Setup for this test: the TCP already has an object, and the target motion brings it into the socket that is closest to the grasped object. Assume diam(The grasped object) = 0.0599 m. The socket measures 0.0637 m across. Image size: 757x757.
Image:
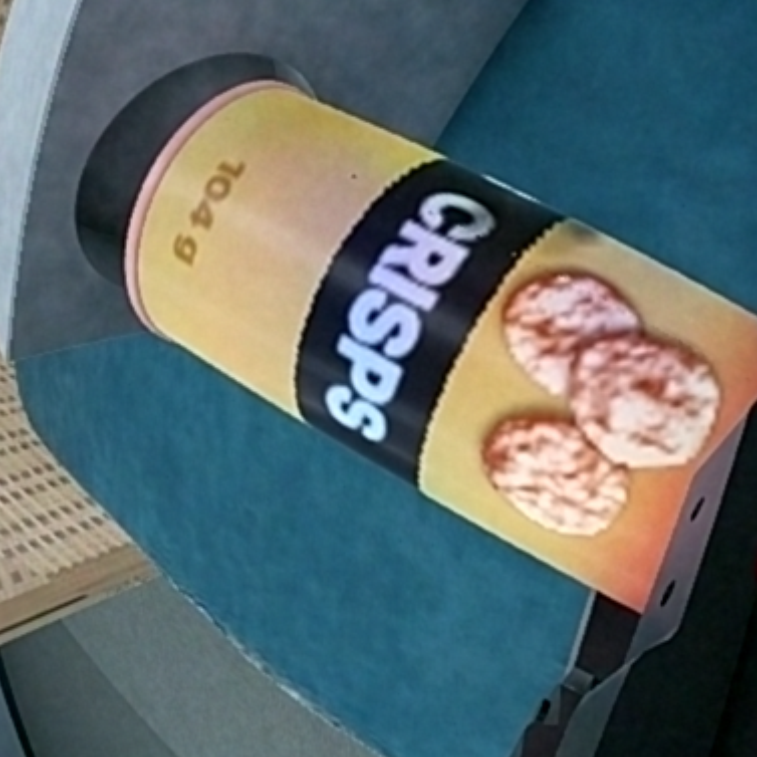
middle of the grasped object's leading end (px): (229, 212)
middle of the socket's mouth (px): (203, 180)
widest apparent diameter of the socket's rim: 284 px
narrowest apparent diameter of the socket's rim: 192 px
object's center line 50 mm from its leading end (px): (410, 308)
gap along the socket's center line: 13.4 mm
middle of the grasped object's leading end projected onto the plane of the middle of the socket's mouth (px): (204, 180)

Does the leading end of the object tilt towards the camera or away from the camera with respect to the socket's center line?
towards

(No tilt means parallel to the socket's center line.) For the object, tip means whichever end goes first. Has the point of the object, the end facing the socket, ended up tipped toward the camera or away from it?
Toward the camera

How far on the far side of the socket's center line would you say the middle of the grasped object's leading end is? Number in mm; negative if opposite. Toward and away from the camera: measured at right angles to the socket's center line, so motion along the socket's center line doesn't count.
0.2

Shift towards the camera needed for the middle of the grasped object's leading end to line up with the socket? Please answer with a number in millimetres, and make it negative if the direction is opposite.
0.2

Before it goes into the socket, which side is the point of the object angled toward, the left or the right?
It's angled toward the left.

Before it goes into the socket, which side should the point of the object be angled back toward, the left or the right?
It should be angled back toward the right.
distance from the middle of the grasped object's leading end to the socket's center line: 0.3 mm
